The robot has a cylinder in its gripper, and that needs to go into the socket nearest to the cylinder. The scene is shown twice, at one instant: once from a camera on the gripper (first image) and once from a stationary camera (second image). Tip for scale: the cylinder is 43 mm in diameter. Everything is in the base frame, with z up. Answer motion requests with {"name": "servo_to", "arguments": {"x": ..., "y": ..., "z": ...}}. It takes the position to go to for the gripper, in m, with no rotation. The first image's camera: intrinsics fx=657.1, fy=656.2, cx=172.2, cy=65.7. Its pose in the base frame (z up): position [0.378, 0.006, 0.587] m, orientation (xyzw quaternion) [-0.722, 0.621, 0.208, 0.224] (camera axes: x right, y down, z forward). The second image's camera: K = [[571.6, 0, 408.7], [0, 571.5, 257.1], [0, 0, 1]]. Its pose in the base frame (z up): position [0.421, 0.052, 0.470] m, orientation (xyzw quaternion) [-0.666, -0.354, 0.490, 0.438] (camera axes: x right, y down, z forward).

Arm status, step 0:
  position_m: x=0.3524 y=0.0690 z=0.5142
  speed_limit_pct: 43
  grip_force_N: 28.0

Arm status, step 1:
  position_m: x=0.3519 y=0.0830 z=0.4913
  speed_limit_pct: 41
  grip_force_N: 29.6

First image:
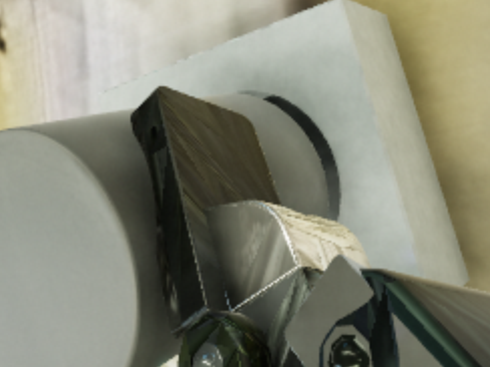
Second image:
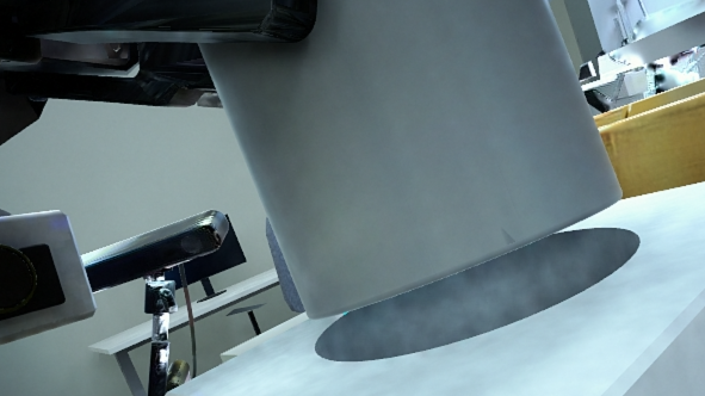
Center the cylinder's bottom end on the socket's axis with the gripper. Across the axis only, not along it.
{"name": "servo_to", "arguments": {"x": 0.3521, "y": 0.0827, "z": 0.4913}}

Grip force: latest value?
29.6 N

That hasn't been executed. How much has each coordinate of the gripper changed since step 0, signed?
x=-0.0005 y=0.0140 z=-0.0229

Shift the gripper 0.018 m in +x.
{"name": "servo_to", "arguments": {"x": 0.3699, "y": 0.0830, "z": 0.4913}}
